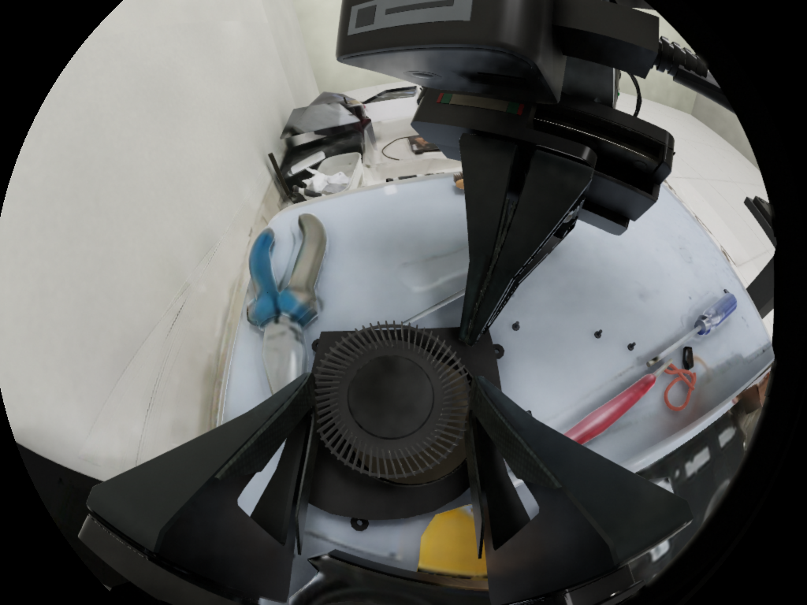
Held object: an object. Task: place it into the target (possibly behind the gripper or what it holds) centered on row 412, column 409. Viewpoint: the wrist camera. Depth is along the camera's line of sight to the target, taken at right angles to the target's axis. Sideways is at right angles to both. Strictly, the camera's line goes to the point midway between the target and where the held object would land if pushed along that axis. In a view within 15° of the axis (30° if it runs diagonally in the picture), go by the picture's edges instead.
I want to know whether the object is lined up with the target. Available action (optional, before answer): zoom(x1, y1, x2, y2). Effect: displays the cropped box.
zoom(270, 280, 580, 590)
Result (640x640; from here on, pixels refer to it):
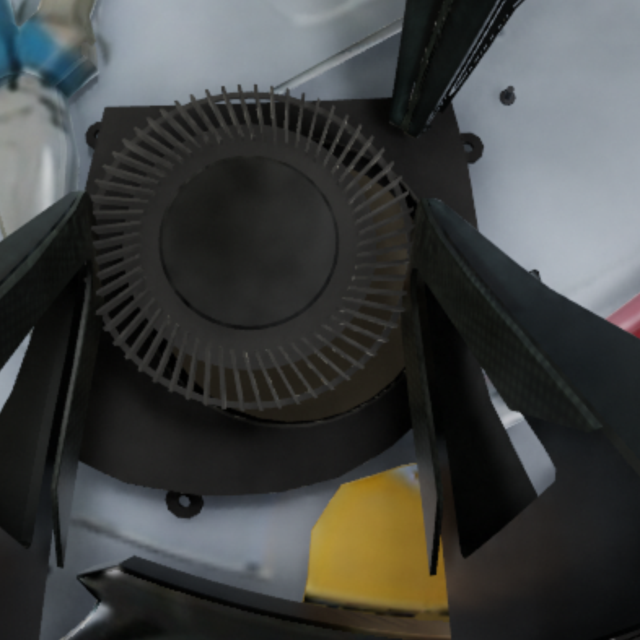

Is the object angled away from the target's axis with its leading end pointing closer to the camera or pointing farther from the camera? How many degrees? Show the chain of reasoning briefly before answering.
Leading end at [249, 244]
10 mm back along its center line: [247, 235]
If it were straight, that would be at [238, 228]
The difference has a component of 10.3 px closer to the camera
At about 5.75 px/mm, that's 10.3 / 5.75 = 1.8 mm
Its rear end leans asin(1.8 / 10) = 10° that way, so its leading end points farther from the camera
Answer: Farther, 10°

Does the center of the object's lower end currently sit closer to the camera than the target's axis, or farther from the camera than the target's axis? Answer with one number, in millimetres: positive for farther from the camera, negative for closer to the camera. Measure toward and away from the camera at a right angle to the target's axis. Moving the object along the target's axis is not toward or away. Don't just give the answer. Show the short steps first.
Leading end at [249, 244], target at [287, 274]
Gap along the axis ≈ 15.0 mm
Pushed straight in, it lands at [262, 263]
Its miss has a component of 22.4 px farther from the camera
Scale that way ≈ 4.75 px/mm
Offset = 22.4 / 4.75 = 4.7 mm
Answer: 4.7

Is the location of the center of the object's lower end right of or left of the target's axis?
Left
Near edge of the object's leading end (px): [338, 383]
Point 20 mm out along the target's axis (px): [272, 250]
